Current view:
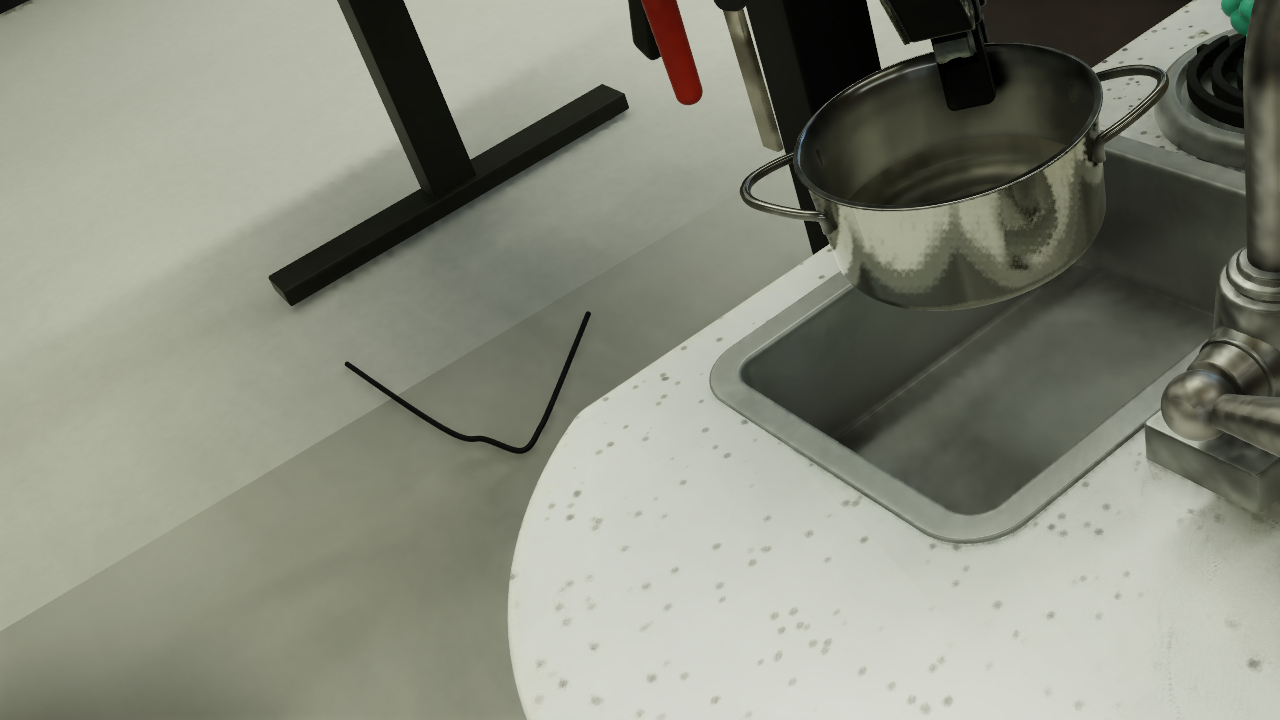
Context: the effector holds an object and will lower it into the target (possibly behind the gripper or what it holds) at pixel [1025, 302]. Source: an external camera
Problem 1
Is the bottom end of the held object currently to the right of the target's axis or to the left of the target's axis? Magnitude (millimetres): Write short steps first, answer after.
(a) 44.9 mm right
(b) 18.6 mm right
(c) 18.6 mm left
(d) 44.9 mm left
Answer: Bottom at [970, 239], target at [1025, 302]
Gap along the axis ≈ 31.7 mm
Pushed straight in, it lands at [981, 295]
Its miss has a component of 42.5 px to the left
Scale that way ≈ 2.28 px/mm
Offset = 42.5 / 2.28 = 18.6 mm
=> c
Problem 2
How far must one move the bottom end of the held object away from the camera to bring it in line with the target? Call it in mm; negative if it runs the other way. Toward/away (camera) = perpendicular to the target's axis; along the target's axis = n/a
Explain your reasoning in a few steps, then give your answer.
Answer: Bottom at [970, 239], target at [1025, 302]
Gap along the axis ≈ 31.7 mm
Pushed straight in, it lands at [981, 295]
Its miss has a component of 14.8 px further from the camera
Scale that way ≈ 1.31 px/mm
Offset = 14.8 / 1.31 = 11.3 mm
=> -11.3
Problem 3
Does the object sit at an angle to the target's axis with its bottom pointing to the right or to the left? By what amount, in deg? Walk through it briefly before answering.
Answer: Bottom at [970, 239]
50 mm back along its center line: [948, 143]
If it were straight, that would be at [951, 142]
The difference has a component of 3.3 px to the left
At about 2.42 px/mm, that's 3.3 / 2.42 = 1.4 mm
Its top leans asin(1.4 / 50) = 2° that way, so its bottom points to the right
=> 2 deg right
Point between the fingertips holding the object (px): [971, 98]
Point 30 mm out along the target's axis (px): [1016, 248]
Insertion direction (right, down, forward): [0.29, 0.77, 0.57]
